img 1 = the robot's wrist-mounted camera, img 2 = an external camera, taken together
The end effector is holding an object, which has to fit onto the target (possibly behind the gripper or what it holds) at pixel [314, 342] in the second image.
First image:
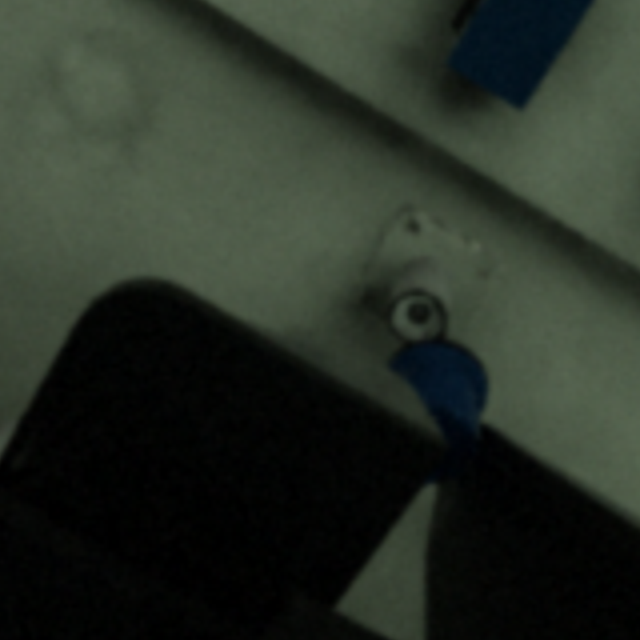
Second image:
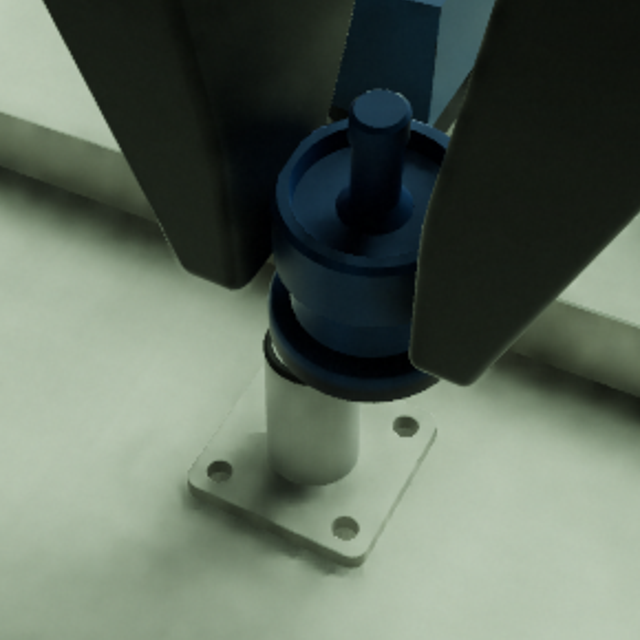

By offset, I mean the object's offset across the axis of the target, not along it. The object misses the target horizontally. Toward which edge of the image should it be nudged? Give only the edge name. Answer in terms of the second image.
left
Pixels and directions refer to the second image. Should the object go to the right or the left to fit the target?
It should go to the left.
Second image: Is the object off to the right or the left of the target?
It's off to the right.
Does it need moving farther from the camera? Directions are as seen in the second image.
Yes.
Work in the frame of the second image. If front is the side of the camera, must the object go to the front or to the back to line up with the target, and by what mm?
To the back, 5.2 mm.
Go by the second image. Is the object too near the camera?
Yes
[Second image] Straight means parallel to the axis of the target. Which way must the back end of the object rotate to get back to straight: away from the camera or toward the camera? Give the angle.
Away from the camera, 8°
